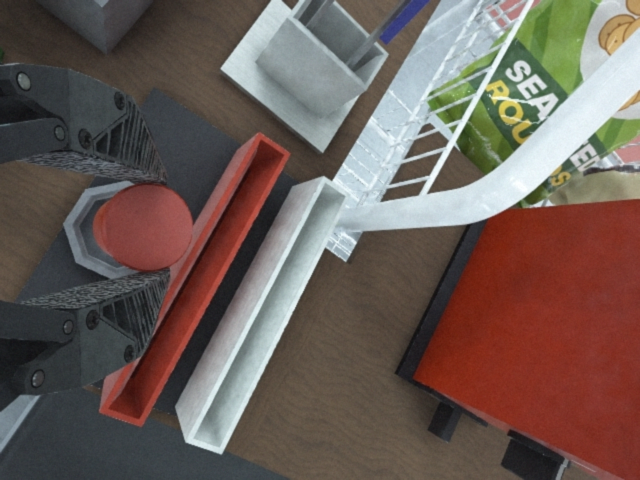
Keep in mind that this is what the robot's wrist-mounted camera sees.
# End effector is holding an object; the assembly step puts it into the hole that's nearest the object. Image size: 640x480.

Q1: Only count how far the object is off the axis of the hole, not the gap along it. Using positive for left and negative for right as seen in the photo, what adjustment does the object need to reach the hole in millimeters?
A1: +3.0 mm
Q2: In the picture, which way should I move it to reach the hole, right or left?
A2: left
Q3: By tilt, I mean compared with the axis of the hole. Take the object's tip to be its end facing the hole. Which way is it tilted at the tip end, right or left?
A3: left
